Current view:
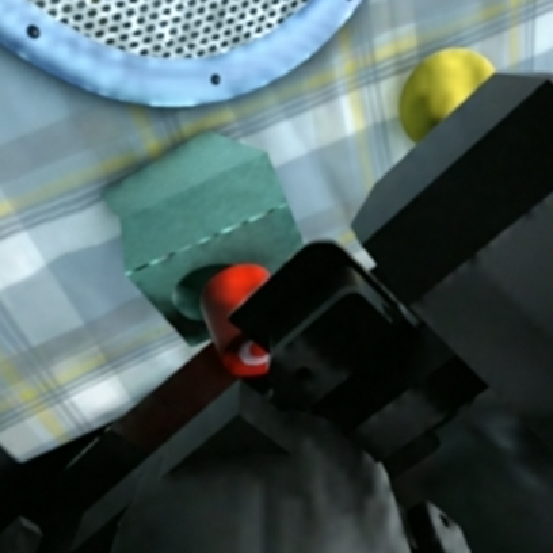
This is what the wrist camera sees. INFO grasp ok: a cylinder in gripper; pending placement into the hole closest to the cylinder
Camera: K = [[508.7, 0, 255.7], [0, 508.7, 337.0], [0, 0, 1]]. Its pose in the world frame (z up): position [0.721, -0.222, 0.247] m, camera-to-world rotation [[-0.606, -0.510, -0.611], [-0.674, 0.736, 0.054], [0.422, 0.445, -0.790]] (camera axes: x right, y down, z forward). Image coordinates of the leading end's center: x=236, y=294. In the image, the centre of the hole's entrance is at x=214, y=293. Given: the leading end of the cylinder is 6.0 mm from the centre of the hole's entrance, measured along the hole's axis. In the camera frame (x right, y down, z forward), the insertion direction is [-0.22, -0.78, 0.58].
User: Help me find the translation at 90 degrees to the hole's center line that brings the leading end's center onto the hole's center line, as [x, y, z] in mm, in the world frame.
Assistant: [1.2, 8.4, -3.5]
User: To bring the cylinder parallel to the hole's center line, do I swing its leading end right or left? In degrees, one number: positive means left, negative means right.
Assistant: -7.5
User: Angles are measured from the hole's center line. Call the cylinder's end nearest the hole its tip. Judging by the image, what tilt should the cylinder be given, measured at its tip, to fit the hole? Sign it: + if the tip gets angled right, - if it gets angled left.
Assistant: 7.5°
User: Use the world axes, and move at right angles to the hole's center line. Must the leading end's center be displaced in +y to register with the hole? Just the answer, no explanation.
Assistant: yes
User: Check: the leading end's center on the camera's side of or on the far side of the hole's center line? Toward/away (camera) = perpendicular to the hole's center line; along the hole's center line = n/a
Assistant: camera's side
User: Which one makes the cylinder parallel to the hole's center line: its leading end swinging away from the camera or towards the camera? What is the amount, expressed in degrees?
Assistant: 2.2° towards
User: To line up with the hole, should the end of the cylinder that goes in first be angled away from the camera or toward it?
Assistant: toward
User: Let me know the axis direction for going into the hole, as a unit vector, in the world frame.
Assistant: [0.17, -0.40, -0.90]
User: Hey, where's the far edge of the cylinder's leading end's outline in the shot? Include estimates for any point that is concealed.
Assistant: x=242, y=318
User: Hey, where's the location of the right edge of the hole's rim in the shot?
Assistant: x=254, y=284
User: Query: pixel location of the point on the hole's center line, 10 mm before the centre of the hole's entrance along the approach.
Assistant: x=218, y=312
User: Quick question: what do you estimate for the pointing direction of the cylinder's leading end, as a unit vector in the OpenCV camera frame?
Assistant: [-0.34, -0.72, 0.60]
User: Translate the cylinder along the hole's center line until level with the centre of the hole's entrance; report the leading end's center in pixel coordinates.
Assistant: x=233, y=282
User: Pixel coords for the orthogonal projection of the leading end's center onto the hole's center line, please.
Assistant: x=216, y=305
